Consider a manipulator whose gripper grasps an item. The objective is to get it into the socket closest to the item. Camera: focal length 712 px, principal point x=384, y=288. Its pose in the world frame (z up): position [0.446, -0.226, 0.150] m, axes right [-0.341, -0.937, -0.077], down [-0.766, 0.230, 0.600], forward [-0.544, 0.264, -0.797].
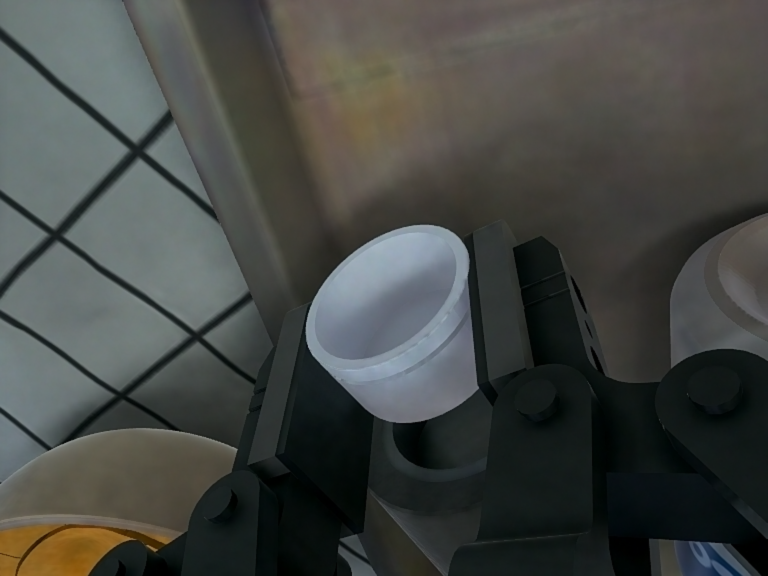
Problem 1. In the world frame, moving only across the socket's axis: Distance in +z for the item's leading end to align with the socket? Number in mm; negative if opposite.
-3.2
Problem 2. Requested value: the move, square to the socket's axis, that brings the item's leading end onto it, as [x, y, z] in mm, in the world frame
[-0.3, 1.4, -3.2]
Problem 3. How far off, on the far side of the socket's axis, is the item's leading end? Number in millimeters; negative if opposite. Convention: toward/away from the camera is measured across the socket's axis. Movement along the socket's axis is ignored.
-3.5
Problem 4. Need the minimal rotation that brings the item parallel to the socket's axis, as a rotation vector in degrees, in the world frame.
[-1, 7, 0]
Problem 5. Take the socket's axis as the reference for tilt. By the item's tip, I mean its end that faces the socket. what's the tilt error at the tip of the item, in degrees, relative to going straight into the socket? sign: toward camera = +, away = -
-7°
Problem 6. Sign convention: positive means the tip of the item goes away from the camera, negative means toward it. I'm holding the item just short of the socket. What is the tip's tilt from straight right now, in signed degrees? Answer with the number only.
7
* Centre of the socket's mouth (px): x=463, y=400
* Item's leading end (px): x=429, y=351
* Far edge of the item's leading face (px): x=399, y=308
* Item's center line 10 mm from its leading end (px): x=402, y=317
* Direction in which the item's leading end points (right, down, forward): [0.50, 0.63, 0.59]
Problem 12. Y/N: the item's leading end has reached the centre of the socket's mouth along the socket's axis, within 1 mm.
No
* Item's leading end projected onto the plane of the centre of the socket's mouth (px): x=470, y=410
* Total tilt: 8 deg
